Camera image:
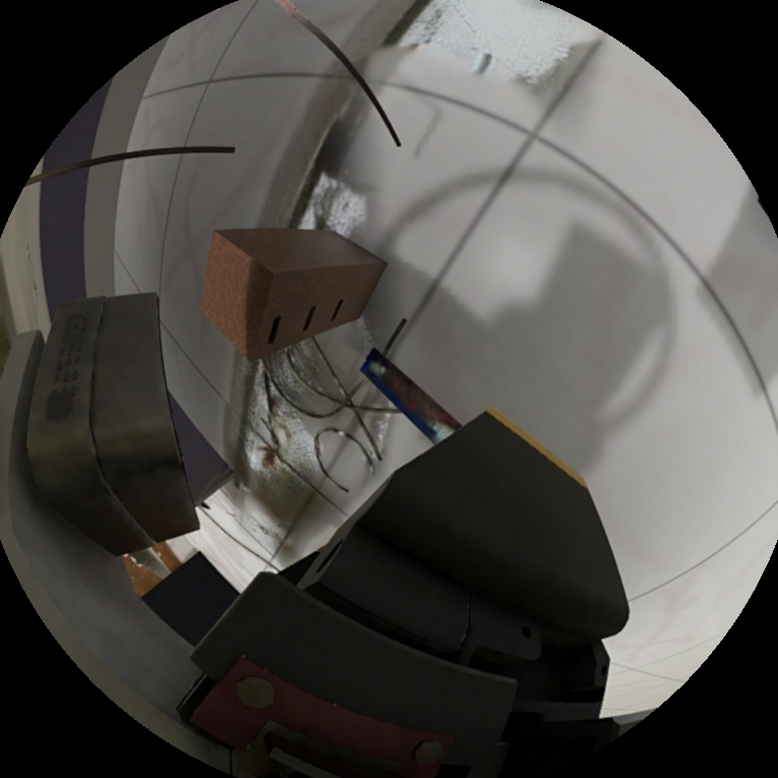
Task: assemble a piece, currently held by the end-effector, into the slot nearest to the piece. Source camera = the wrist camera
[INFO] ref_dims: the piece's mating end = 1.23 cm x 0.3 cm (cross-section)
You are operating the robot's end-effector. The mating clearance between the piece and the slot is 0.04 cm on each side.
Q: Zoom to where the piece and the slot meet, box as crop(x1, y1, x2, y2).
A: crop(250, 210, 480, 440)
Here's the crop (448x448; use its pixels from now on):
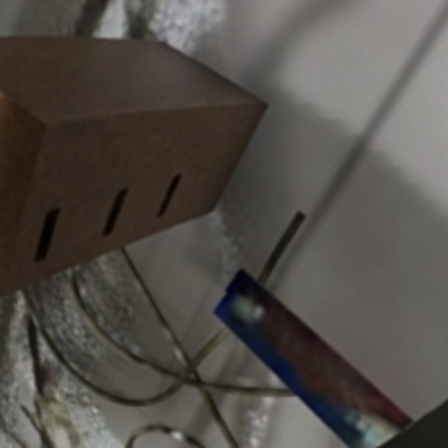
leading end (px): [227, 290]
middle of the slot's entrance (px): [114, 212]
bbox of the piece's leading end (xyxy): [210, 268, 244, 310]
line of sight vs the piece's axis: 67°
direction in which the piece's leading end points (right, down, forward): [-0.70, -0.67, 0.26]
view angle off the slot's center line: 62°
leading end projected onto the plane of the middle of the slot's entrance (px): [117, 204]
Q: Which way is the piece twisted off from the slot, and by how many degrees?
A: Clockwise, 15°
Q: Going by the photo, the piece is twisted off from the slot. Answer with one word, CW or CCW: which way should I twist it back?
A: CCW
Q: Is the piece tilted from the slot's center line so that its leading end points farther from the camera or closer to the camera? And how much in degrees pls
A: farther, 8°
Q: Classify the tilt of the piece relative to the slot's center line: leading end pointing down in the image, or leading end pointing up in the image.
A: up
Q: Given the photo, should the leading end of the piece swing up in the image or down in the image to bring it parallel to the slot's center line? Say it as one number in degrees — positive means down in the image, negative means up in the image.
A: 5
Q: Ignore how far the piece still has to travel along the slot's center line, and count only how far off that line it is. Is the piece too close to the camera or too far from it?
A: Too close
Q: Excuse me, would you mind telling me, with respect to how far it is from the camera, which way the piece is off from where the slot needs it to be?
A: Too near the camera
